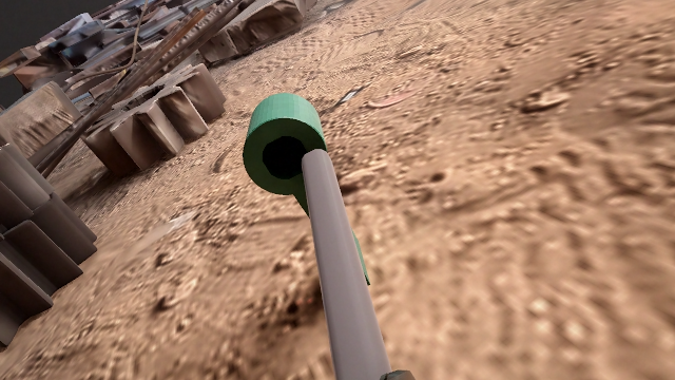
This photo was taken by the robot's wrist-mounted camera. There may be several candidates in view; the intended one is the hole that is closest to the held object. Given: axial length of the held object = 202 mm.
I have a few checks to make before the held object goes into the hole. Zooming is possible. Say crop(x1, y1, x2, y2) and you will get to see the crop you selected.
crop(230, 80, 390, 240)
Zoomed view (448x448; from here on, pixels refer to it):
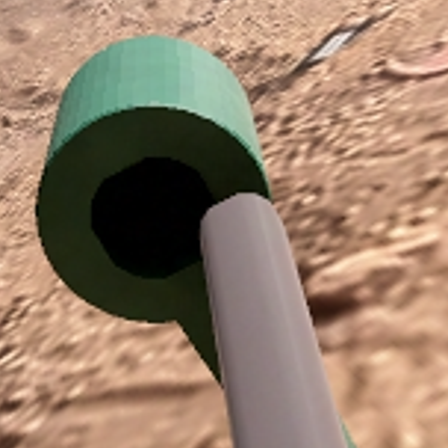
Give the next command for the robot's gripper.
Tilt the held object's tail end 6° toward the viewer, pivoting on its leading end. Move the held object 10.2 mm to the left. Then guide it straight in.
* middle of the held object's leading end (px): (242, 231)
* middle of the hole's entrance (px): (155, 219)
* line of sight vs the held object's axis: 29°
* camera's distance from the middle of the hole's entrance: 14.8 cm
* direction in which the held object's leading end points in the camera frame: [-0.15, -0.53, 0.84]
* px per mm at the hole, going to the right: 8.1
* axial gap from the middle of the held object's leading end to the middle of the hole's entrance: 9.2 mm
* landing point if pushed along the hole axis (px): (237, 202)
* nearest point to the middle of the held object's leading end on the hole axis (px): (155, 249)
